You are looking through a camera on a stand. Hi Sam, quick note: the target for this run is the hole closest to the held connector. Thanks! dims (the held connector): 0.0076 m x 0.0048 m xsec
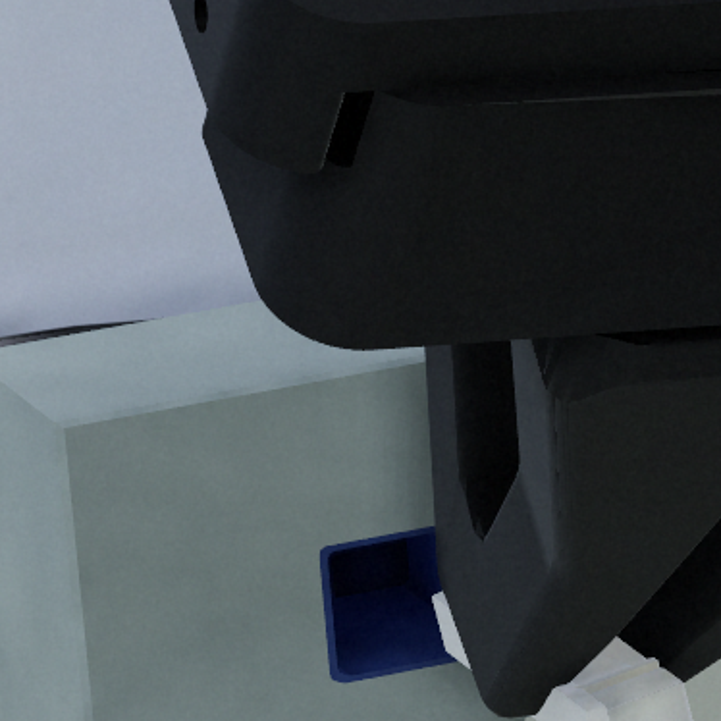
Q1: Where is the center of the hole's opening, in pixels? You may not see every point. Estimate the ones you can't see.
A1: (412, 600)

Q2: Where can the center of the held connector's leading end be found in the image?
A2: (484, 606)

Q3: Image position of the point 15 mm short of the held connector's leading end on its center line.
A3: (559, 661)

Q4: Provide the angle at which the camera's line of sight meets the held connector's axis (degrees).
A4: 26

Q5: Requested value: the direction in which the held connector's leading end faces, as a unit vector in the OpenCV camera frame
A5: [-0.28, -0.30, 0.91]

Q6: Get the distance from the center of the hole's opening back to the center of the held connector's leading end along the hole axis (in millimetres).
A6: 7

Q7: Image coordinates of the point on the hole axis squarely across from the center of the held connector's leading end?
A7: (446, 625)

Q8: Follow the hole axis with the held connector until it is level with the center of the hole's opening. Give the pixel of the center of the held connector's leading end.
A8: (450, 581)

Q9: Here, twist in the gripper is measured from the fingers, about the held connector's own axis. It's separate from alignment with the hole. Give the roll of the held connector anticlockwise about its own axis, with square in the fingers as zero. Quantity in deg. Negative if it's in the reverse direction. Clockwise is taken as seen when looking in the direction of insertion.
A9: +16

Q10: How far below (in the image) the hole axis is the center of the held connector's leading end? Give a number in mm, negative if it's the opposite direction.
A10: -1

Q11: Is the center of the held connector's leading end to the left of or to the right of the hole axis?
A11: Right

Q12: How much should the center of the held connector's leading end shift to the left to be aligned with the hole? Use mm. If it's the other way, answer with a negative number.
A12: +3

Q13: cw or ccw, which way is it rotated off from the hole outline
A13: ccw

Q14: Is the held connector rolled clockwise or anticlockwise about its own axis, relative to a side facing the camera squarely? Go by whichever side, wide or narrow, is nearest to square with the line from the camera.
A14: Clockwise

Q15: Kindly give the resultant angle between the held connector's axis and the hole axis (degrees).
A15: 0
